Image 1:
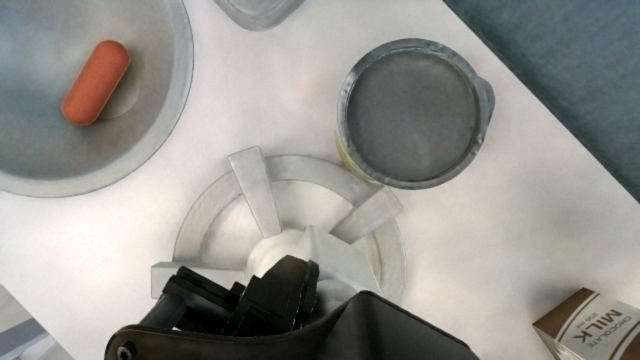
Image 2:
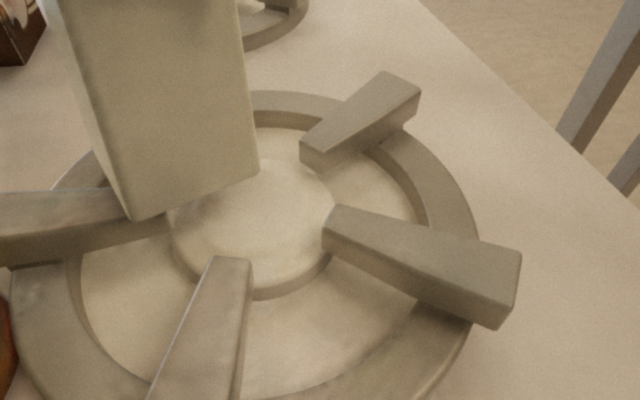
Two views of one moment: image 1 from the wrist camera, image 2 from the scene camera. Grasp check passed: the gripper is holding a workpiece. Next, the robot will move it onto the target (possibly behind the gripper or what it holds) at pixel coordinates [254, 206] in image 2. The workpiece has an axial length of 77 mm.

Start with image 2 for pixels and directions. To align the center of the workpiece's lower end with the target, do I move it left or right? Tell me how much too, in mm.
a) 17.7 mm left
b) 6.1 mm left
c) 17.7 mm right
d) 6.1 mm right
c
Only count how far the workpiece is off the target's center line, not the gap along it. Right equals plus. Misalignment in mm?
-17.7 mm
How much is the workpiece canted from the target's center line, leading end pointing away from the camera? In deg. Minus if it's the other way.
-4.2
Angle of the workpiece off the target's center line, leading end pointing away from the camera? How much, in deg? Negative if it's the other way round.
-4.2
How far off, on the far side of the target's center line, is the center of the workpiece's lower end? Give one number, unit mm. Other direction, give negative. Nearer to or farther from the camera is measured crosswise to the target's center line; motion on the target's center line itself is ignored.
7.1
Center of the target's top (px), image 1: (289, 274)
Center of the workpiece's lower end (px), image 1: (322, 267)
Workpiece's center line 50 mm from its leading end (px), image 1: (329, 308)
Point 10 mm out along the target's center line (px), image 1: (287, 278)
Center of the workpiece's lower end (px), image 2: (176, 160)
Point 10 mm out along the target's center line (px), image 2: (251, 182)
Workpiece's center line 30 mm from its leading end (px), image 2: (148, 50)
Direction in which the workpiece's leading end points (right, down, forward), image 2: [-0.03, 0.72, 0.69]
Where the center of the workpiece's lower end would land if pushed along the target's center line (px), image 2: (188, 201)
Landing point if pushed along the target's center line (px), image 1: (321, 261)
